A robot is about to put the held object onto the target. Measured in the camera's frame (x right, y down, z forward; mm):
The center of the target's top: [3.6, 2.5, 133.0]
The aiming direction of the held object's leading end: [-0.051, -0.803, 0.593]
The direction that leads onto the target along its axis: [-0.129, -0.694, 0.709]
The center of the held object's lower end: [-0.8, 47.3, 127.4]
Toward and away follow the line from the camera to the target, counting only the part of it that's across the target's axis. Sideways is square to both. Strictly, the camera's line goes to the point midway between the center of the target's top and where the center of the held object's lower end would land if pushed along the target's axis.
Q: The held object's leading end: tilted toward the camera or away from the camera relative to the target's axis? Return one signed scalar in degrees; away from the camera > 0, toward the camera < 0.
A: -9
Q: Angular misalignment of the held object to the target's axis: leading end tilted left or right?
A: Right
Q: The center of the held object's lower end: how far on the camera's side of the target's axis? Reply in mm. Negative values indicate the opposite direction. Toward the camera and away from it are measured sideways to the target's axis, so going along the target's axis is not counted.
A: -27
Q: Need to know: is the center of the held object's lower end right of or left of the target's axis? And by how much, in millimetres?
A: 12 mm left
